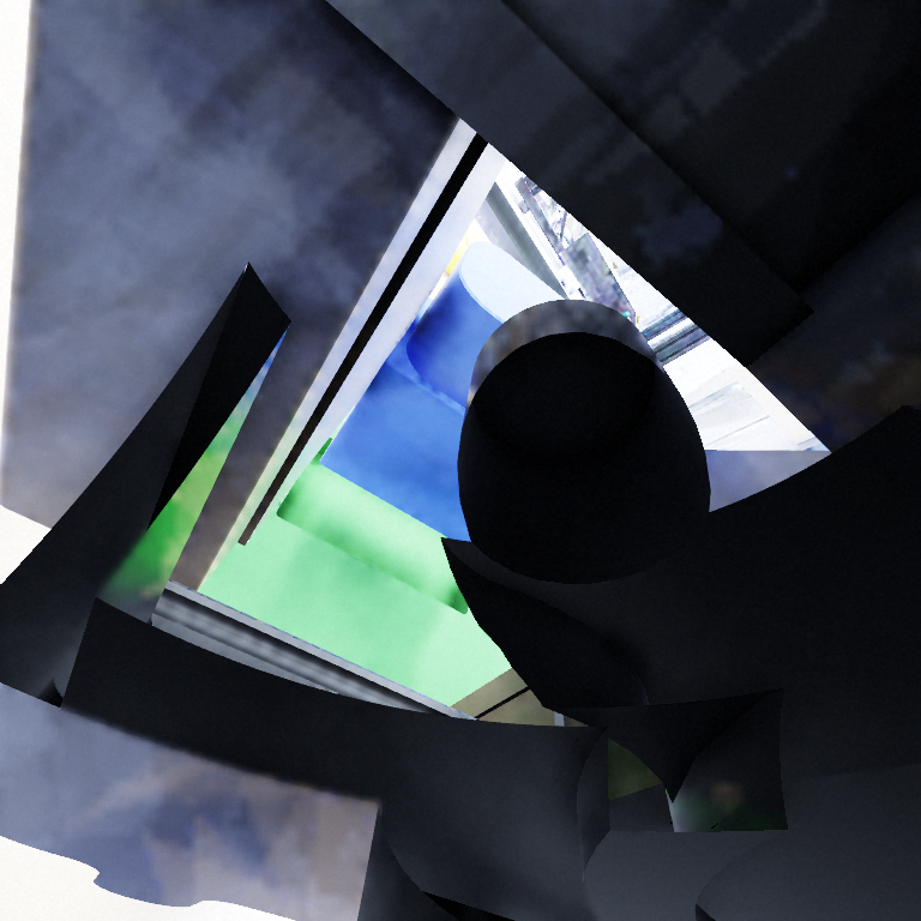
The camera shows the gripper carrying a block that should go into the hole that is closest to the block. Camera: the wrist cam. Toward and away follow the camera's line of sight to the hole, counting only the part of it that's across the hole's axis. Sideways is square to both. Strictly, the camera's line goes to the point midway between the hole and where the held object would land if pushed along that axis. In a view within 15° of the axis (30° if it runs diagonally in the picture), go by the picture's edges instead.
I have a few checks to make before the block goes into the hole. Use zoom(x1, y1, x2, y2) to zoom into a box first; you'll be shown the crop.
zoom(160, 290, 620, 750)
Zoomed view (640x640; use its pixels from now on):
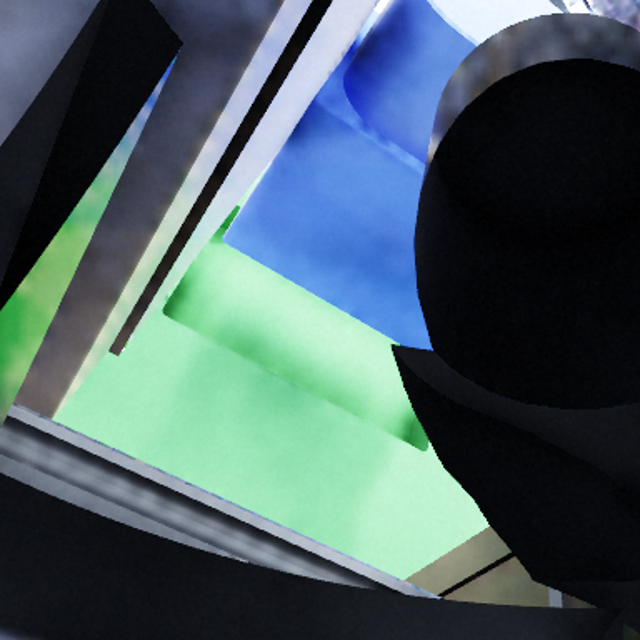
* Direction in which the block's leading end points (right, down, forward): [-0.55, 0.53, 0.65]
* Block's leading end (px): [387, 268]

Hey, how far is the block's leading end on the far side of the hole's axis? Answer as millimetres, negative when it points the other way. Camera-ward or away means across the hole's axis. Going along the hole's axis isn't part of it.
1.8

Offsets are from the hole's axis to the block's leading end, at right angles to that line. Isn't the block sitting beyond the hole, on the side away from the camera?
Yes

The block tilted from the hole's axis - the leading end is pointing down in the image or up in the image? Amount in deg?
Down, 1°

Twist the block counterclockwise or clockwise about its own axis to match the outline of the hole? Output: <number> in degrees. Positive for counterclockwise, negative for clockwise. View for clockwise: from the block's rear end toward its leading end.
0
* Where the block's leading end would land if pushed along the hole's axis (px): [331, 320]
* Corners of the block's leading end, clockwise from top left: [282, 141], [512, 288], [497, 401], [220, 241]

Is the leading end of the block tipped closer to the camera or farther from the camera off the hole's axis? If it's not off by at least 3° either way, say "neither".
neither
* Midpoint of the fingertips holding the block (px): [476, 150]
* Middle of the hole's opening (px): [326, 324]
